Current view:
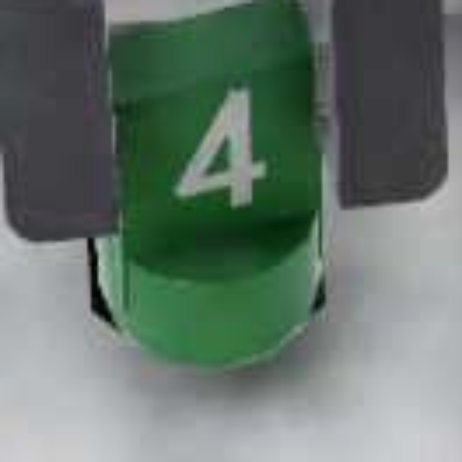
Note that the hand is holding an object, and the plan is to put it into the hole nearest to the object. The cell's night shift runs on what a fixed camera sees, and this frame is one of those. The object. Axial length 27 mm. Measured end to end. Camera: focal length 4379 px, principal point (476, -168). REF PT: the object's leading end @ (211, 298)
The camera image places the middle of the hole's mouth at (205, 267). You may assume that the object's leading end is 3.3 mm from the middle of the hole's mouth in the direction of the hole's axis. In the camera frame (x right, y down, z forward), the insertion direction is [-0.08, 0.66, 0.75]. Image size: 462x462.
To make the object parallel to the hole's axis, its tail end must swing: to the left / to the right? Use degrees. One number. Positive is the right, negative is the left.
3.3

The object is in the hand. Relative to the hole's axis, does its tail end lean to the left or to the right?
Left

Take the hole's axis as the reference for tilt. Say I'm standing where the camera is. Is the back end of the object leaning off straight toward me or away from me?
Away

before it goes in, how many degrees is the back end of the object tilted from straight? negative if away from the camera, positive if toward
-5.5°
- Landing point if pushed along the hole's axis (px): (210, 324)

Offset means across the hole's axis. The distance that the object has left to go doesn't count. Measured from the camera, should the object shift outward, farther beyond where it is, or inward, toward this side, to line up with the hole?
Outward

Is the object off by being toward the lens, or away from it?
Toward the lens, 5 mm.

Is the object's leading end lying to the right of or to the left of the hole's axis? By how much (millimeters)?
1 mm right
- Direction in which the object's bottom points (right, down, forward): [-0.02, 0.73, 0.68]
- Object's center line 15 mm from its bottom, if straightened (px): (218, 178)
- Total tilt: 6.4 deg
